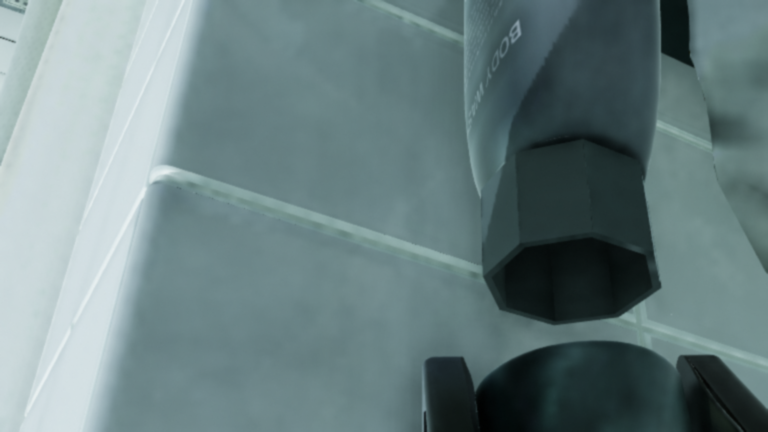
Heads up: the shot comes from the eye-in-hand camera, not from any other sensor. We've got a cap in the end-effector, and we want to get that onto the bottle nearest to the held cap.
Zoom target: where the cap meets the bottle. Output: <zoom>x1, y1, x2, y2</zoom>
<zoom>400, 122, 710, 432</zoom>
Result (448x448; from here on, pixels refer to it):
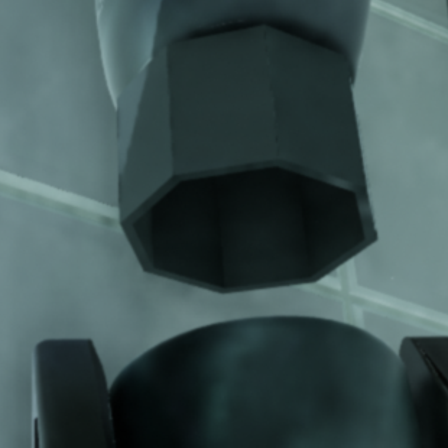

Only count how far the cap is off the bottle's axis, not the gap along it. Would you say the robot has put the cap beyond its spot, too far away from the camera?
Yes

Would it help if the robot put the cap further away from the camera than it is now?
No
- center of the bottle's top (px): (250, 232)
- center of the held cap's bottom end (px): (251, 380)
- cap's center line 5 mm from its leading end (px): (257, 418)
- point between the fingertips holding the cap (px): (241, 402)
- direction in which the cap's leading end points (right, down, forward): [-0.01, -0.81, 0.59]
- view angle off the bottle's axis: 59.1 degrees
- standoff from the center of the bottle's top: 14.8 mm
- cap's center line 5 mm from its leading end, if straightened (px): (255, 418)
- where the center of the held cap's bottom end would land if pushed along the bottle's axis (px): (242, 273)
